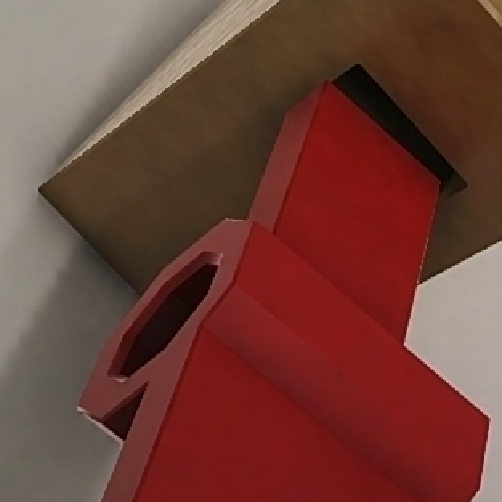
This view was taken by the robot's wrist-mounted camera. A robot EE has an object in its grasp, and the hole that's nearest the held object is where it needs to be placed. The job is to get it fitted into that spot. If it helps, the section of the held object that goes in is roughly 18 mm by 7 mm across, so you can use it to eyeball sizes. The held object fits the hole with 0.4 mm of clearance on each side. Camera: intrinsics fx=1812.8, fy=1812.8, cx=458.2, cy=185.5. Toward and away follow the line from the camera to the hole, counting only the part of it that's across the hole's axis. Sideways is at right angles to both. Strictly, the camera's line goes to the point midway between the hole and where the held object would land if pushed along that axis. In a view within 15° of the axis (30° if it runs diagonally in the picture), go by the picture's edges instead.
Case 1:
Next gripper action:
Tilt the object's back end 12.1° left and 13.6° away from the camera, pivoting on its leading end. Shift the object 2 mm right. Then push it straight in.
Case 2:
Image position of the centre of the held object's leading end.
(364, 147)
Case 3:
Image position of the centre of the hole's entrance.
(393, 138)
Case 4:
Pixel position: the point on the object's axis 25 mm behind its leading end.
(325, 280)
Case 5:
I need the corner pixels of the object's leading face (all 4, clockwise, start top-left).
(285, 113), (327, 77), (442, 181), (400, 214)
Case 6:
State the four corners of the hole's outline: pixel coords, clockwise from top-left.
(317, 91), (358, 62), (469, 185), (426, 211)
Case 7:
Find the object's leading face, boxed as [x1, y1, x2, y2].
[285, 77, 442, 214]
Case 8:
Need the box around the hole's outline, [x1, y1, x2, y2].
[317, 62, 469, 211]
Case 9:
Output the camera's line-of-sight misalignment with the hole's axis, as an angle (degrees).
45.1
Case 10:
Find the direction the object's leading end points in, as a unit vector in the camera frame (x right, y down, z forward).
[0.12, -0.56, 0.82]
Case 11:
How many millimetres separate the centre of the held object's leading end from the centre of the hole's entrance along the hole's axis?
3 mm
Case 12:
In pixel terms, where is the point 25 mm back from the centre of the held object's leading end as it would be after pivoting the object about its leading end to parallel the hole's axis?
(256, 284)
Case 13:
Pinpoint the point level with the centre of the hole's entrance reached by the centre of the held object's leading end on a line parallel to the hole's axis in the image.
(378, 130)
